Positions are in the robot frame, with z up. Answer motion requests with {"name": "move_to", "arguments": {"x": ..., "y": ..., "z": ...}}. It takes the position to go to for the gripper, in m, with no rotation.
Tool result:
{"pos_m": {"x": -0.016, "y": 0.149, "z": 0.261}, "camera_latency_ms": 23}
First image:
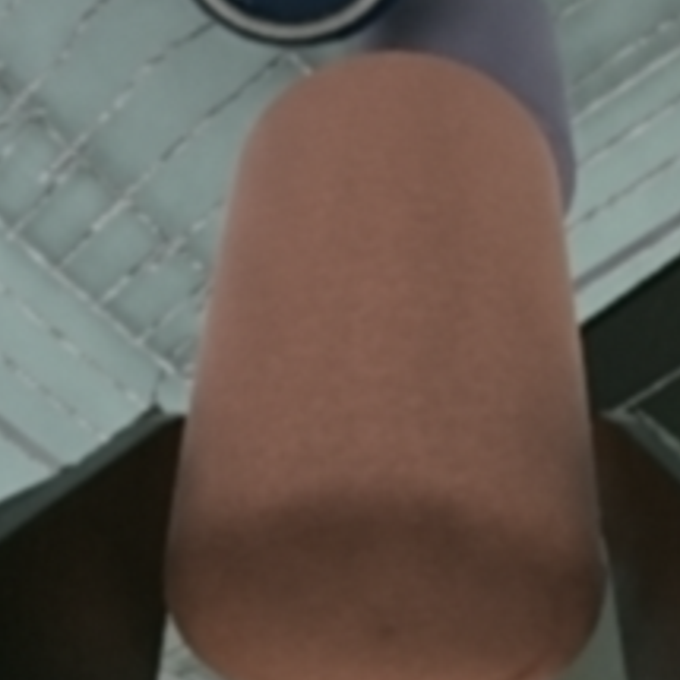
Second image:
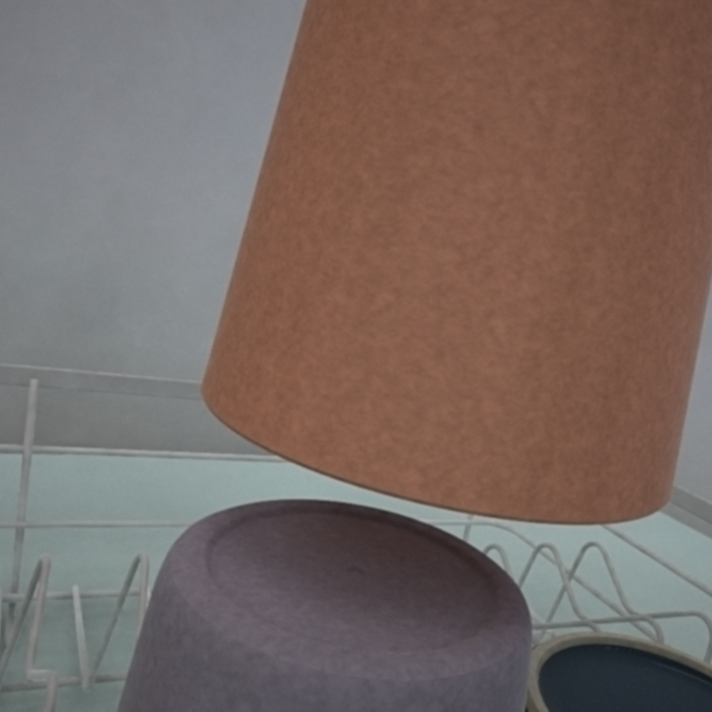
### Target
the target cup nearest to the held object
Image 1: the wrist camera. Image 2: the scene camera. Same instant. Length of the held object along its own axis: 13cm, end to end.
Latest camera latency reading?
23 ms
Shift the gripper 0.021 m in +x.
{"name": "move_to", "arguments": {"x": 0.005, "y": 0.149, "z": 0.261}}
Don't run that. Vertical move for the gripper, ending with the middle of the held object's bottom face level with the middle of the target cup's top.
{"name": "move_to", "arguments": {"x": -0.016, "y": 0.149, "z": 0.240}}
